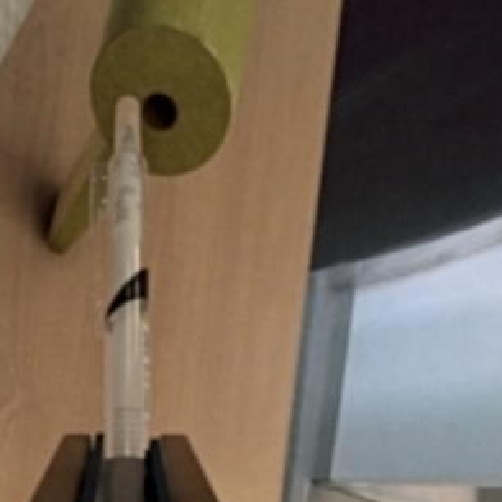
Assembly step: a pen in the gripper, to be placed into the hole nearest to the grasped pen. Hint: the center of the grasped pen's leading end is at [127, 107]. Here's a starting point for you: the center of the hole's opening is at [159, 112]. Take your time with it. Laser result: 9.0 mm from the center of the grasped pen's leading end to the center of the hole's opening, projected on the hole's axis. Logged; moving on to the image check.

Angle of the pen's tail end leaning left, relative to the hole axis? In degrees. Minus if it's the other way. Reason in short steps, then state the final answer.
Leading end at [127, 107]
50 mm back along its center line: [127, 301]
If it were straight, that would be at [82, 298]
The difference has a component of 44.9 px right
At about 4.33 px/mm, that's 44.9 / 4.33 = 10.4 mm
Its tail end leans asin(10.4 / 50) = 12° that way, so its leading end points left
=> -12

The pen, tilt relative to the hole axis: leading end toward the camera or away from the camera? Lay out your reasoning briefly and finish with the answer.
If it were straight, the pen would be seen about 43° from end-on
It's seen about 41° from end-on
Its tail end leans 43 - 41 = 2° toward the camera, so its leading end points away from the camera
=> away

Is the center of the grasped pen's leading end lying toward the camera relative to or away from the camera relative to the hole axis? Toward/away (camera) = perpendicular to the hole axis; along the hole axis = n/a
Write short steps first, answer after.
Leading end at [127, 107], hole at [159, 112]
Gap along the axis ≈ 9.0 mm
Pushed straight in, it lands at [135, 74]
Its miss has a component of 26.7 px toward the camera
Scale that way ≈ 4.12 px/mm
Offset = 26.7 / 4.12 = 6.5 mm
=> toward

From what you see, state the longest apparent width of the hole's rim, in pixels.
37 px

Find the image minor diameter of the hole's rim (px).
32 px

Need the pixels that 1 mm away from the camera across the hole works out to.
3.9

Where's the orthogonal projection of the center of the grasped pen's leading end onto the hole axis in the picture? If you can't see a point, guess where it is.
[152, 143]
